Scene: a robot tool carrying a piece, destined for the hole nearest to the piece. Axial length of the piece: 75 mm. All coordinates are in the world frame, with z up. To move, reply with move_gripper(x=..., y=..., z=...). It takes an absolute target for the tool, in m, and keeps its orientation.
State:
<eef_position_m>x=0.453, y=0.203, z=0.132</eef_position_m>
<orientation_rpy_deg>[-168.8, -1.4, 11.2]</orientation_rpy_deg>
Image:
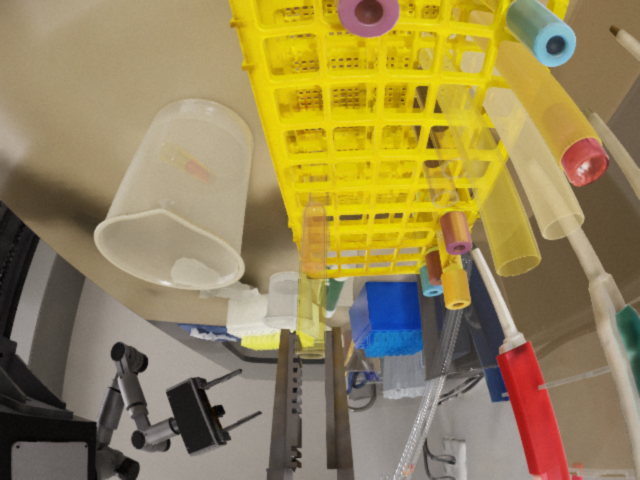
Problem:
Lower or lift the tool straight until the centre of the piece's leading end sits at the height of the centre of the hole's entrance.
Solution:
move_gripper(x=0.453, y=0.203, z=0.130)
